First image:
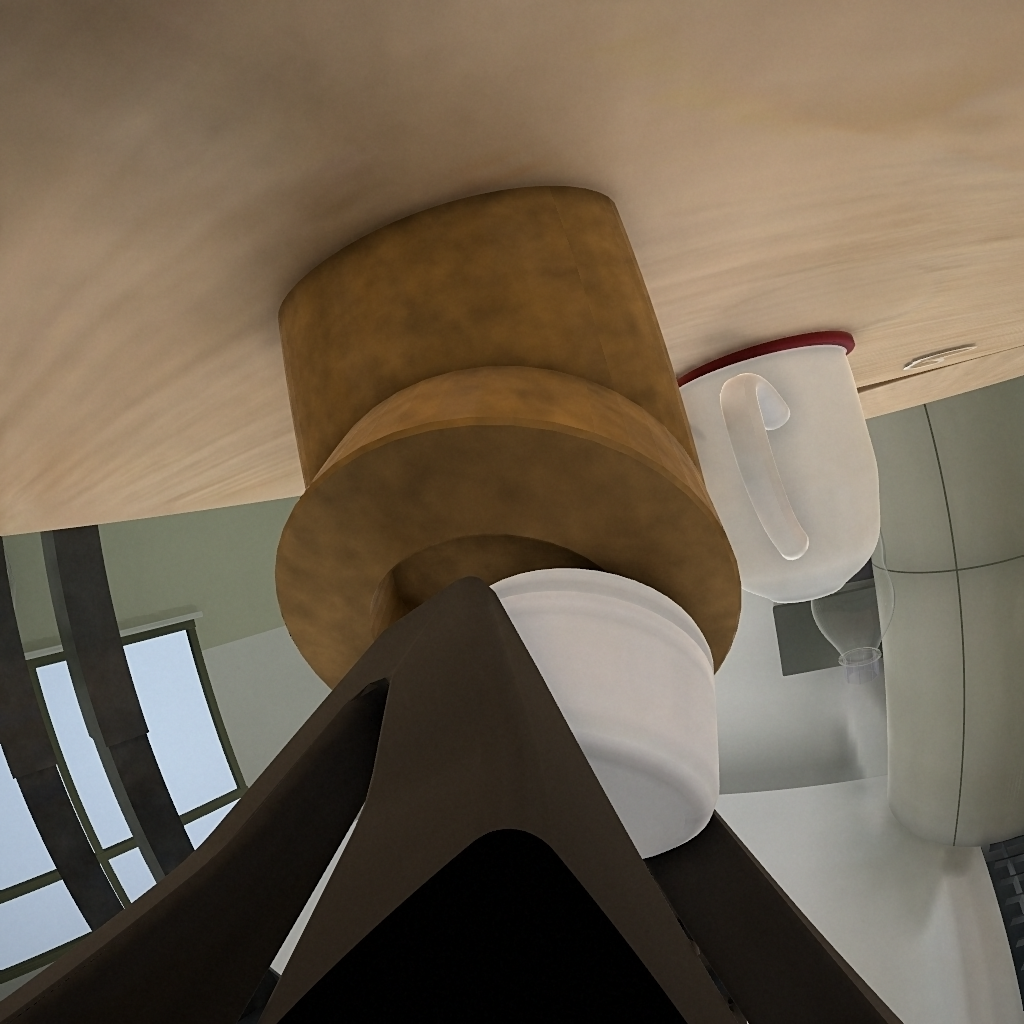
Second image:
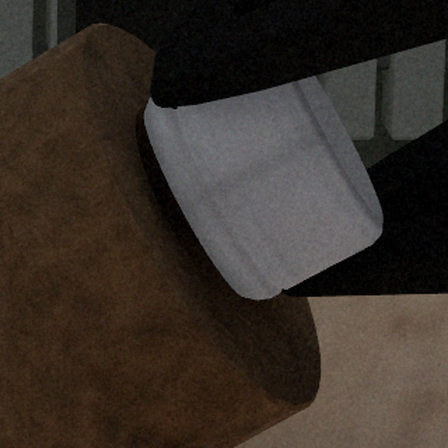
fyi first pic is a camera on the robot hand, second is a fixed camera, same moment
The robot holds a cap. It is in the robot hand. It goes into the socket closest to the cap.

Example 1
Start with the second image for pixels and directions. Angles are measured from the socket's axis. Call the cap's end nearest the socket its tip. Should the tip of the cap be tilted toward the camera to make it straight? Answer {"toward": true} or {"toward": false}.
{"toward": false}
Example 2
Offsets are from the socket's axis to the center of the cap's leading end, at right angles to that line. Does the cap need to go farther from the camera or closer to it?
Farther from the camera, by 9.7 mm.
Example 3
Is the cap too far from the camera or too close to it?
Too close to the camera, by 9.7 mm.
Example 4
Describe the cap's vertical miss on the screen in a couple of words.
Too far up
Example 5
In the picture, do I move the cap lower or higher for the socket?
Move it lower in the picture.
